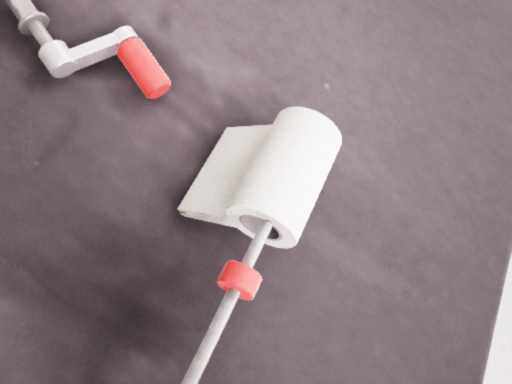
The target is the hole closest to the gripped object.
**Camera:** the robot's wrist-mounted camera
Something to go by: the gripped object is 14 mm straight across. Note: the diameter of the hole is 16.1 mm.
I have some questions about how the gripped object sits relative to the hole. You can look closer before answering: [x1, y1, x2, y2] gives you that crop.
[180, 180, 360, 360]
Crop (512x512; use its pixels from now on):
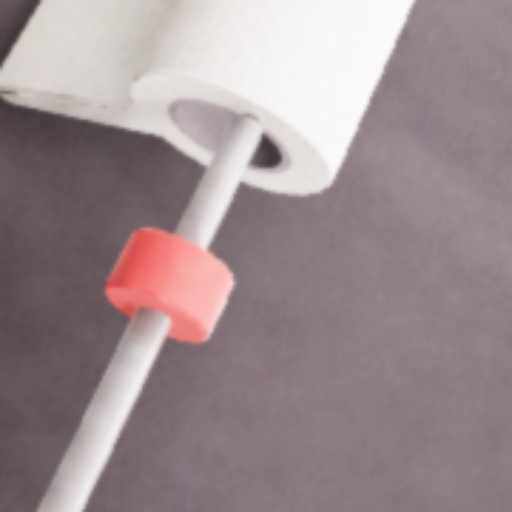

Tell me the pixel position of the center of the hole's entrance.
(229, 136)

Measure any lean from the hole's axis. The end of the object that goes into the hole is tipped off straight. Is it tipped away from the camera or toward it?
away

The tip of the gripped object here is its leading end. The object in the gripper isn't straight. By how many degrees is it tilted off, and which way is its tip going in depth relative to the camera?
2.9°, tip away from the camera

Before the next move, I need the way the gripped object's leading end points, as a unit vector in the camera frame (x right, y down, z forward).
[0.41, -0.79, 0.46]

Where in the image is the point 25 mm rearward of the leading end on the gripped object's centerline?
(169, 285)

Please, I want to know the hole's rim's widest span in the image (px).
116

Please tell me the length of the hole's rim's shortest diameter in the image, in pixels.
41

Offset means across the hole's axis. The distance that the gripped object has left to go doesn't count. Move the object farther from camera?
Yes

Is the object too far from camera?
No

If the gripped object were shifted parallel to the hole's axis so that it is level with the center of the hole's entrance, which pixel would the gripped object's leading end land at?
(251, 116)

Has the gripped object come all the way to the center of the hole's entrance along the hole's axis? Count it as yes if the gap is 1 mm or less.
yes

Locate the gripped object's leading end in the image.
(250, 118)

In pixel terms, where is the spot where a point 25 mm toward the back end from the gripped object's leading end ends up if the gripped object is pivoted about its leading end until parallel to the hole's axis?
(167, 287)

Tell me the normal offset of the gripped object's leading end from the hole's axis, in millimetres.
11
